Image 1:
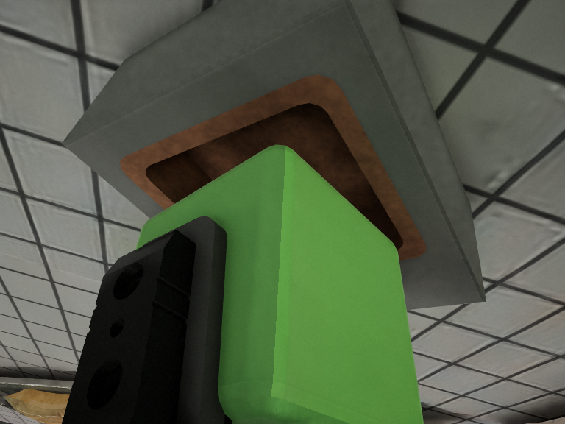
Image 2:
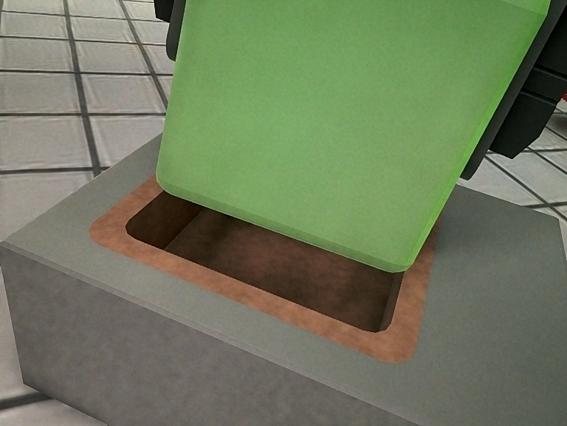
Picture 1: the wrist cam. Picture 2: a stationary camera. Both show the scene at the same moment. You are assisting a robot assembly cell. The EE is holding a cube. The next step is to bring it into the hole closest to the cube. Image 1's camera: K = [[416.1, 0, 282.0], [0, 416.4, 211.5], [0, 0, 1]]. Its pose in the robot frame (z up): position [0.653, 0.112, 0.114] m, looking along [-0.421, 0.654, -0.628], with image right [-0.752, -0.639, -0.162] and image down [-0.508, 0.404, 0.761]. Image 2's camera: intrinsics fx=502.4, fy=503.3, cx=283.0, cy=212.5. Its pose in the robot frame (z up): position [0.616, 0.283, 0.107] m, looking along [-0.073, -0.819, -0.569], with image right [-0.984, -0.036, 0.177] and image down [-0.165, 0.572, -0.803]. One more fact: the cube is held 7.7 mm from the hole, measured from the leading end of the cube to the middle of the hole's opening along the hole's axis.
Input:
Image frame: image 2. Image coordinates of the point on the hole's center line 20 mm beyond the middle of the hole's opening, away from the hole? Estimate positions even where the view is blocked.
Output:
[309, 133]

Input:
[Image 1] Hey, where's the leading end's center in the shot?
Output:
[272, 231]

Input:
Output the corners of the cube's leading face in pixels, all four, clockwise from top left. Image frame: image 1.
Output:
[142, 219], [281, 134], [397, 243], [266, 291]

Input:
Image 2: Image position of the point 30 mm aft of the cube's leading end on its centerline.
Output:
[343, 49]

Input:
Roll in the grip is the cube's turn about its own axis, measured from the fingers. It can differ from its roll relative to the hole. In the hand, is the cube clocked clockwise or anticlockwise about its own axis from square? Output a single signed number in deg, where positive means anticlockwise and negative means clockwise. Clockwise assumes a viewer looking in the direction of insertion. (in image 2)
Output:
8

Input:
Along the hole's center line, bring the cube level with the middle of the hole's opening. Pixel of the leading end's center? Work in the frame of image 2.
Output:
[291, 210]

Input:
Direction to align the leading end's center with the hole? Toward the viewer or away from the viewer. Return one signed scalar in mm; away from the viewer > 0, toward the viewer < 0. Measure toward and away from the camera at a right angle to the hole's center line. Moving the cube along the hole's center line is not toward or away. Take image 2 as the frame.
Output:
-0.1

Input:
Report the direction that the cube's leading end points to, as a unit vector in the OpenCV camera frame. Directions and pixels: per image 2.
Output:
[-0.28, 0.81, 0.51]

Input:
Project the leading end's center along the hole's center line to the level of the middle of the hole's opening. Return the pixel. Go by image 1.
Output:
[277, 209]

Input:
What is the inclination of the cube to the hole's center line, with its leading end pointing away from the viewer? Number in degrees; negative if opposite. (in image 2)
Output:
-4

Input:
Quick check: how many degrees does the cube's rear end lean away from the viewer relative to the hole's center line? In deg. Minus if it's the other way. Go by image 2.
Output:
4

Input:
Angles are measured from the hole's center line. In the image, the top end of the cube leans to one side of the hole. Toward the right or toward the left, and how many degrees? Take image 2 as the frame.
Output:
Toward the right, 6°

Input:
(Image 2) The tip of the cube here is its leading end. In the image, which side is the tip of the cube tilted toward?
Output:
Left

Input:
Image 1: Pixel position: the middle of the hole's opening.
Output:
[277, 210]

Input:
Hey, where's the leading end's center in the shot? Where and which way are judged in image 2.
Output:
[297, 182]

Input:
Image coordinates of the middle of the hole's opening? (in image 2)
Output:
[291, 211]

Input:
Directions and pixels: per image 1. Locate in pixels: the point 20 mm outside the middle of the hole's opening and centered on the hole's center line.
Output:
[263, 272]

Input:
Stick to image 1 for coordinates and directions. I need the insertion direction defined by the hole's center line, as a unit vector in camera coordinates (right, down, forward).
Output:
[0.16, -0.76, 0.63]

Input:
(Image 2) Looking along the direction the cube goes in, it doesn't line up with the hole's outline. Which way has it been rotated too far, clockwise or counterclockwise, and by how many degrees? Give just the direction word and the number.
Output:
counterclockwise 9

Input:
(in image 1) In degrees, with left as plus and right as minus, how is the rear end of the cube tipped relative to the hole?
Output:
-7°
